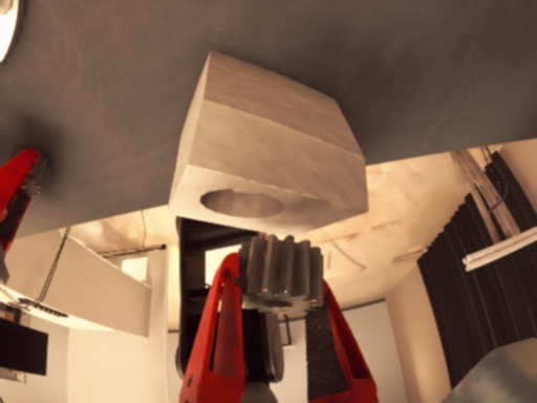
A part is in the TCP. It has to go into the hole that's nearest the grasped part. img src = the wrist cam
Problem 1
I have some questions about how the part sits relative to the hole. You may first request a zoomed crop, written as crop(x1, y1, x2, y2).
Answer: crop(100, 90, 400, 390)
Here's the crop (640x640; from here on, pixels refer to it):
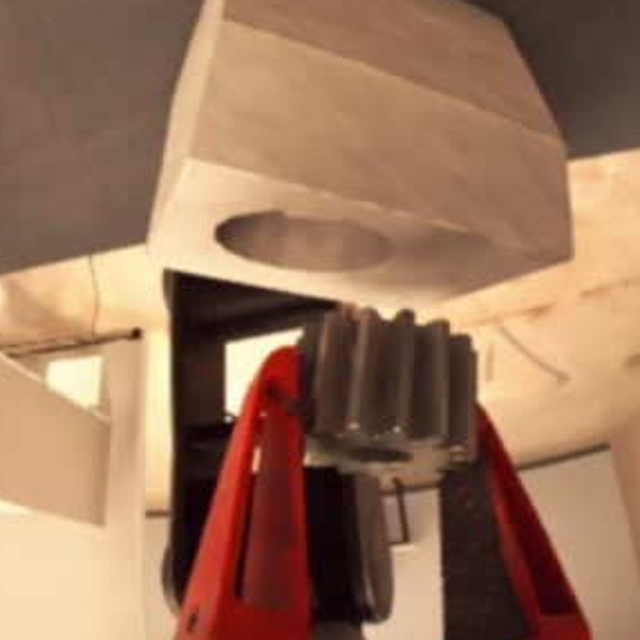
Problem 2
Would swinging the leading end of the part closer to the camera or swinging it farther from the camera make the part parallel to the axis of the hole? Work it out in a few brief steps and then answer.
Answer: If it were straight, the part would be seen about 82° from end-on
It's seen about 65° from end-on
Its tail end leans 82 - 65 = 17° closer to the camera, so its leading end points farther from the camera
Final answer: closer
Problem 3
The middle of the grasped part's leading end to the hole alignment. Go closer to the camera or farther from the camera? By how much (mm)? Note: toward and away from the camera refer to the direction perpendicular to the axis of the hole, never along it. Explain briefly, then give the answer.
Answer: Leading end at (386, 350), hole at (303, 246)
Gap along the axis ≈ 22.4 mm
Pushed straight in, it lands at (391, 258)
Its miss has a component of 6.2 px farther from the camera
Scale that way ≈ 1.31 px/mm
Offset = 6.2 / 1.31 = 4.7 mm
Final answer: closer, 4.7 mm
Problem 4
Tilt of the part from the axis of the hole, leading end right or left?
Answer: right
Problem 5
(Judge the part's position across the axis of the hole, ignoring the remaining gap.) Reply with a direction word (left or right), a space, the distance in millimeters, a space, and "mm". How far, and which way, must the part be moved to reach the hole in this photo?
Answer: left 21.0 mm
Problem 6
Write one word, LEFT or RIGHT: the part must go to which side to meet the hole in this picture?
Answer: LEFT
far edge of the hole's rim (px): (308, 271)
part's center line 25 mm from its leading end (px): (377, 454)
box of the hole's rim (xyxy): [213, 211, 394, 272]
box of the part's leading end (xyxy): [296, 305, 477, 384]
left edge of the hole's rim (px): (214, 239)
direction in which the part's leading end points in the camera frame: [0.10, -0.80, 0.59]
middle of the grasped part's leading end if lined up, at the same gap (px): (295, 341)
